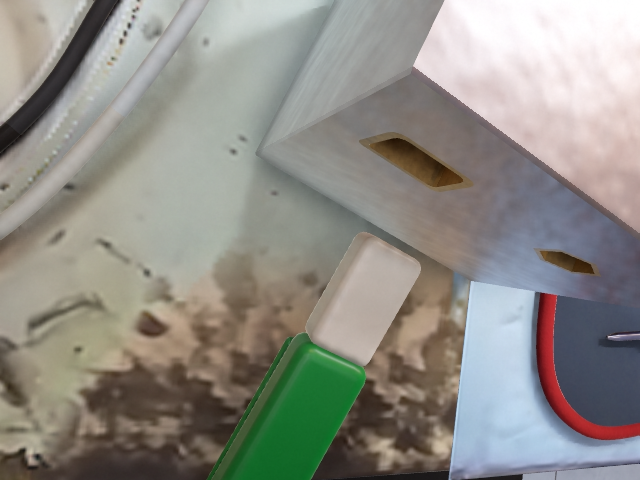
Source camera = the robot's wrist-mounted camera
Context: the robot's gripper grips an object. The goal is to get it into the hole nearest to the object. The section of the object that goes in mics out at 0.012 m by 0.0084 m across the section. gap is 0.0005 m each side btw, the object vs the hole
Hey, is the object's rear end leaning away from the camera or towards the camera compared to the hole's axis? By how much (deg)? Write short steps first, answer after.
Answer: If it were straight, the object would be seen about 79° from end-on
It's seen about 89° from end-on
Its rear end leans 89 - 79 = 10° away from the camera, so its leading end points towards the camera
Final answer: 10 degrees away
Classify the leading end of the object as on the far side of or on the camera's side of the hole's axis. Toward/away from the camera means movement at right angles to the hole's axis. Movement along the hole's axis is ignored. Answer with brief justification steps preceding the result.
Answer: Leading end at (391, 245), hole at (416, 163)
Gap along the axis ≈ 12.0 mm
Pushed straight in, it lands at (425, 173)
Its miss has a component of 5.5 px away from the camera
Scale that way ≈ 2.38 px/mm
Offset = 5.5 / 2.38 = 2.3 mm
Final answer: Far side
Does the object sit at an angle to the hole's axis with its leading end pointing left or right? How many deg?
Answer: 5 degrees right
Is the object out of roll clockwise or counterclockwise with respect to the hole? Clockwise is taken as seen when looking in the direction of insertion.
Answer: Counterclockwise
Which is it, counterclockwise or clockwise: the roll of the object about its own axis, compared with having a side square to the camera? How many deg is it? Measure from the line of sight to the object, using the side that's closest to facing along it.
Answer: 22 degrees clockwise
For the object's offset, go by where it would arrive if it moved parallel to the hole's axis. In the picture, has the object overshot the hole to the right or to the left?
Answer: It has overshot to the right.
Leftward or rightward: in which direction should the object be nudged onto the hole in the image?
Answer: Leftward
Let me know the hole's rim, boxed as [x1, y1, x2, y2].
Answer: [370, 138, 463, 186]
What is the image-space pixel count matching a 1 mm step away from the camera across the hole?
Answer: 2.5
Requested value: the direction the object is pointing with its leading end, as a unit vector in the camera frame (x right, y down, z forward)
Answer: [0.49, -0.87, -0.04]
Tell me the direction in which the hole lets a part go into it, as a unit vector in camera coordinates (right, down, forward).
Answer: [0.43, -0.89, 0.14]
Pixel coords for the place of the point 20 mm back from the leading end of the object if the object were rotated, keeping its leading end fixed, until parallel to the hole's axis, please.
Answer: (332, 374)
